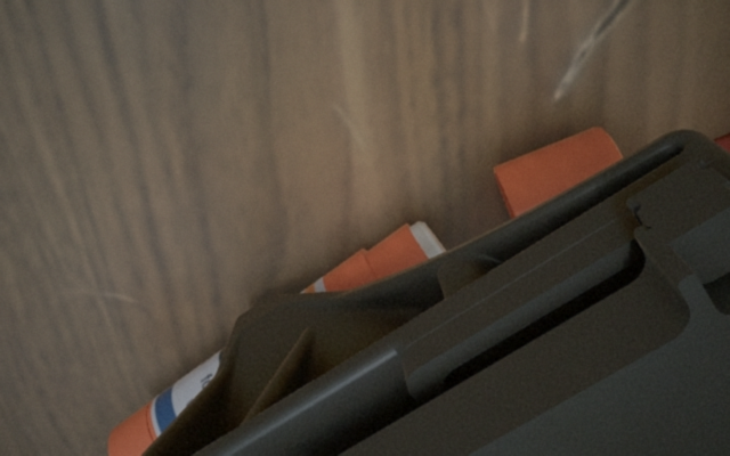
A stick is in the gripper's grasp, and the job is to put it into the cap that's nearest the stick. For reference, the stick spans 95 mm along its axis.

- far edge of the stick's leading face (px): (448, 253)
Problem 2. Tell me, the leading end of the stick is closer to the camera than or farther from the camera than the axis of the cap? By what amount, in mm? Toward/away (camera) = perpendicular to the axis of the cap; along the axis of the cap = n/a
Unclear from this view: probably between 14.0 mm closer and 11.0 mm farther. A closer look or another angle would help.
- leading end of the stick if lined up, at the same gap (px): (443, 246)
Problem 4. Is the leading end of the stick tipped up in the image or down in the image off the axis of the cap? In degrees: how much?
up, 14.0 degrees
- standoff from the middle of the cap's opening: 17.8 mm
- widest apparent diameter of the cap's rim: 100 px
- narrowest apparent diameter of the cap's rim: 4 px
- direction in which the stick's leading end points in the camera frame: [0.81, -0.58, -0.11]
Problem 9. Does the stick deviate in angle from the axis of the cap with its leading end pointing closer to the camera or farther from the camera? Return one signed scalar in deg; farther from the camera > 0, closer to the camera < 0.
+0.7
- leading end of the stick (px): (446, 253)
